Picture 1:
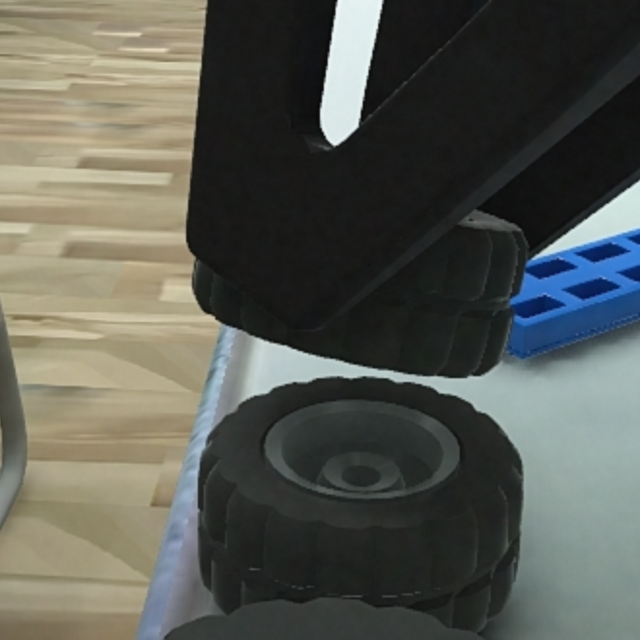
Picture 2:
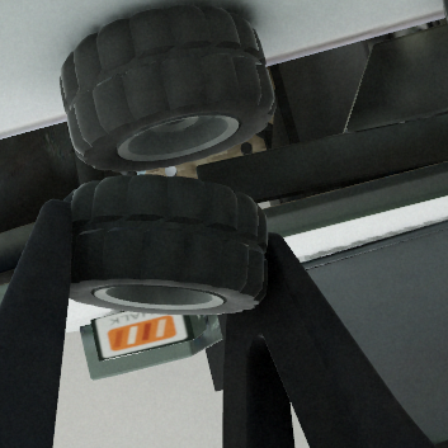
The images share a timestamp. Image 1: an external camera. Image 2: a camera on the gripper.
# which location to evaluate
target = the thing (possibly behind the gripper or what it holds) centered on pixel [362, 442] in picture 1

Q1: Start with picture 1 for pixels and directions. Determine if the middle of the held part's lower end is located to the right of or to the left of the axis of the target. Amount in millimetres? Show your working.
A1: Leading end at x=343, y=336, target at x=362, y=442
Gap along the axis ≈ 8.5 mm
Pushed straight on, it lands at x=340, y=417
Its miss has a component of 23.5 px to the left
Scale that way ≈ 10.59 px/mm
Offset = 23.5 / 10.59 = 2.2 mm
Answer: Left, 2.2 mm
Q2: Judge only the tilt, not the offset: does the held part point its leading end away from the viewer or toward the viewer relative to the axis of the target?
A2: Toward
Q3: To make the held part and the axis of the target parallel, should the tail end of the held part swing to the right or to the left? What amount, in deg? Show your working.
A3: Leading end at x=343, y=336
10 mm back along its center line: x=366, y=233
If it were straight, that would be at x=347, y=238
The difference has a component of 19.5 px to the right
At about 10.71 px/mm, that's 19.5 / 10.71 = 1.8 mm
Its tail end leans asin(1.8 / 10) = 10° that way, so its leading end points to the left
Answer: Left, 10°
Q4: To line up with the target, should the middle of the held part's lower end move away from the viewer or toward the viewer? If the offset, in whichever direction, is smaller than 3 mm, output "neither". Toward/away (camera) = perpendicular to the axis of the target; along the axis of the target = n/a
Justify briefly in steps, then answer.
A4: Picture 1: leading end at x=343, y=336, target at x=362, y=442
Picture 2: leading end at x=165, y=207, target at x=179, y=142
Let g be the gap along the axis, d the offset away from picture 1's camera, and s the offset to the right in picture 1
s ≈ -2.2 mm
In picture 1 it looks 9.6 mm out along the axis: 0.87 g + 0.49 d = 9.6
In picture 2 it looks -4.3 mm across the axis (right is positive): -1.0 d - 0.09 s = -4.3
Solving: g = 8.5 mm, d = 4.5 mm
Answer: Toward
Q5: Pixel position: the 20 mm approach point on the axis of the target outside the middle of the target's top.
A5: x=371, y=242
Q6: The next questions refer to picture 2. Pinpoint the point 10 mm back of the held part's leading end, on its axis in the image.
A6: x=161, y=273
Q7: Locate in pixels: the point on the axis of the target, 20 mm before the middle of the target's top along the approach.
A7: x=212, y=275
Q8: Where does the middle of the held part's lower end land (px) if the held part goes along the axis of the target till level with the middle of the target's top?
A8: x=152, y=154
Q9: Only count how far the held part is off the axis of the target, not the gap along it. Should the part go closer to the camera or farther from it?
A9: Closer
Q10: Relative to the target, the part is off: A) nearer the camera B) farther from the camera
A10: B
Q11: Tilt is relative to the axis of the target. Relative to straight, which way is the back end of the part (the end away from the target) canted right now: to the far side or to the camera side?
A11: Camera side
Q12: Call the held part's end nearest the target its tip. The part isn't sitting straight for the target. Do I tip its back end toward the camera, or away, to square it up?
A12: Away
